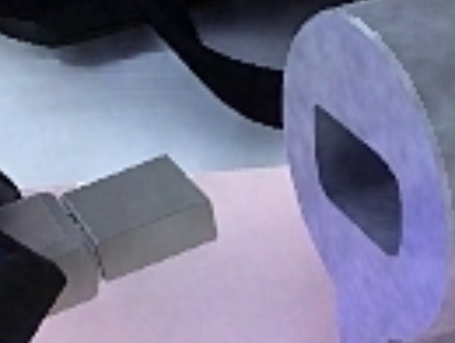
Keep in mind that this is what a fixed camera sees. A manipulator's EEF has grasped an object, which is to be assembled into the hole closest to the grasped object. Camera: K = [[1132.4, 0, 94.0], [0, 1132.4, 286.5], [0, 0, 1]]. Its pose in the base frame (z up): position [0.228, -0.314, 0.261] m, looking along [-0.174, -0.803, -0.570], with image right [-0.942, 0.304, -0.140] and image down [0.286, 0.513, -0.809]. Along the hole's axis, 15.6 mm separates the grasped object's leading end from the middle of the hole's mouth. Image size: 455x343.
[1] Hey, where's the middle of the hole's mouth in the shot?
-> (355, 181)
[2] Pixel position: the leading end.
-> (192, 194)
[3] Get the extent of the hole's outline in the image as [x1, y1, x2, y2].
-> [314, 104, 401, 256]
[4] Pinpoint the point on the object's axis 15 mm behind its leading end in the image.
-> (52, 248)
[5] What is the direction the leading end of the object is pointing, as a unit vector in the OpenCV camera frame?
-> [0.92, -0.37, 0.14]
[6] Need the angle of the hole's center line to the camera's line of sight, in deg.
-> 66 degrees
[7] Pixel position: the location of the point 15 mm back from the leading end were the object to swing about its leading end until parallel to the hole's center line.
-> (49, 236)
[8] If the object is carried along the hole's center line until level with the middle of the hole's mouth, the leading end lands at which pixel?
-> (335, 152)
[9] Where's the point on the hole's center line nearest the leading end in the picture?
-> (210, 224)
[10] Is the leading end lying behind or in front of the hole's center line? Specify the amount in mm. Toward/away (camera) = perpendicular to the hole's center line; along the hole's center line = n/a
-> Behind, 2.8 mm
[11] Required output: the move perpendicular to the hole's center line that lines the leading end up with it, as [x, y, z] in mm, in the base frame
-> [0.0, 4.2, -1.3]
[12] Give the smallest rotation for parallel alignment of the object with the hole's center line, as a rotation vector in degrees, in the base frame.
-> [0, -5, -1]
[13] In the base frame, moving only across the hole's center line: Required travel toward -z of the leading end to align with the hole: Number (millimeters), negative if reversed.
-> 1.3
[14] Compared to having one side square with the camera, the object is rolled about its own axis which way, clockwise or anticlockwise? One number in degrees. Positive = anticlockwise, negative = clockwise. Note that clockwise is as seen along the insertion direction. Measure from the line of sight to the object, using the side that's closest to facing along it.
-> -31
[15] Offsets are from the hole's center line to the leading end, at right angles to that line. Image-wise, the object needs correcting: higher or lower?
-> Lower
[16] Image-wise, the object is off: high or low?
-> High
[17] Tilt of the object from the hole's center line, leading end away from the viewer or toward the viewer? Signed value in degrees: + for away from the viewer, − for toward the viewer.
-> -2
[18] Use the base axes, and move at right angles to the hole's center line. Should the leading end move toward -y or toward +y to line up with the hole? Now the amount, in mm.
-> +y, 4.2 mm
